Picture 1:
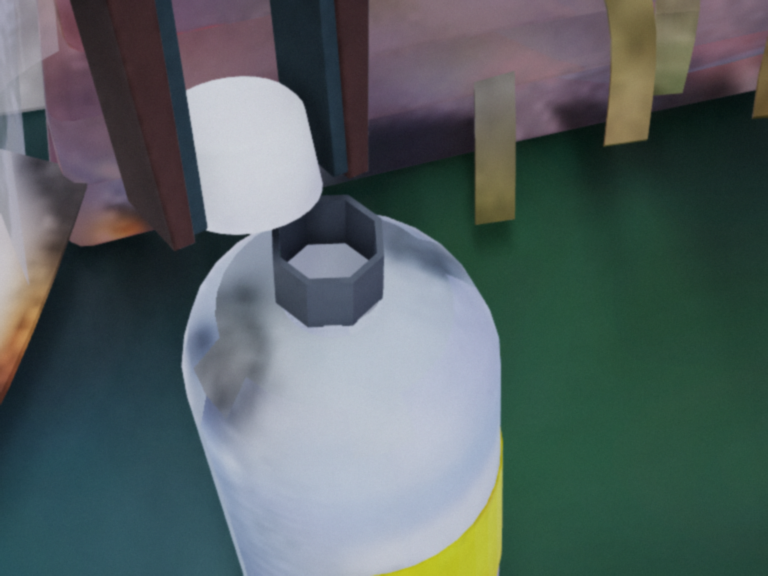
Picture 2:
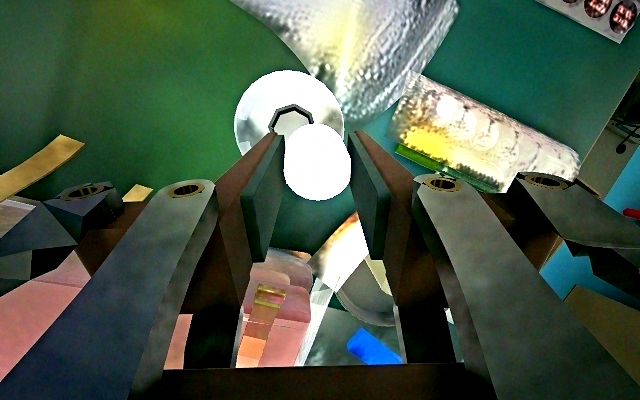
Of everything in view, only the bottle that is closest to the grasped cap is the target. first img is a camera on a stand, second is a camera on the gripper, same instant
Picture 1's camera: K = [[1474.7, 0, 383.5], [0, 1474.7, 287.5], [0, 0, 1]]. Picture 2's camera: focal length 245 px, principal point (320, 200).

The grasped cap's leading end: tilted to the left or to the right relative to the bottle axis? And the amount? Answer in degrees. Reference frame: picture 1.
5 degrees right
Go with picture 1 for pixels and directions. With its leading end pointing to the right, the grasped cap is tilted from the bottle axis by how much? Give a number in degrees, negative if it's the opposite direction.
5
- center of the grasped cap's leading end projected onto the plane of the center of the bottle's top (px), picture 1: (253, 219)
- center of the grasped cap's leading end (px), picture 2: (315, 154)
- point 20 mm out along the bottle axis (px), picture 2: (291, 126)
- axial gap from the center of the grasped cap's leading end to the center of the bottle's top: 8 mm
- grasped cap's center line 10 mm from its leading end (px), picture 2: (315, 162)
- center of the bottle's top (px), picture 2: (292, 129)
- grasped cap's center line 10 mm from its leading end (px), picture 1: (243, 149)
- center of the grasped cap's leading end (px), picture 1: (251, 193)
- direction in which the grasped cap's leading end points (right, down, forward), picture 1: [0.09, 0.80, 0.60]
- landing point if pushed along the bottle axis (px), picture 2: (314, 153)
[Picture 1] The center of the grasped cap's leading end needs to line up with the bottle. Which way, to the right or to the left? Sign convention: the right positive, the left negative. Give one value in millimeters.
15
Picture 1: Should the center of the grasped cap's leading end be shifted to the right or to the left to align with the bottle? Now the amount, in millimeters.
15 mm right
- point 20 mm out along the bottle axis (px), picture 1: (326, 173)
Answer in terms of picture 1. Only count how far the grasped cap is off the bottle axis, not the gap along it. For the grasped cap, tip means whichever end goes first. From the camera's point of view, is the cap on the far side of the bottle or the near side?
The far side
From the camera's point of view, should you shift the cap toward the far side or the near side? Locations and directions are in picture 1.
The near side
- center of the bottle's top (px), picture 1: (327, 238)
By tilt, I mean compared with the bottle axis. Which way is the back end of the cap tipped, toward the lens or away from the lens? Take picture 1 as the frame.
Away from the lens
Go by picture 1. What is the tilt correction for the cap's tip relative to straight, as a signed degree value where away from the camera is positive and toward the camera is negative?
+18°
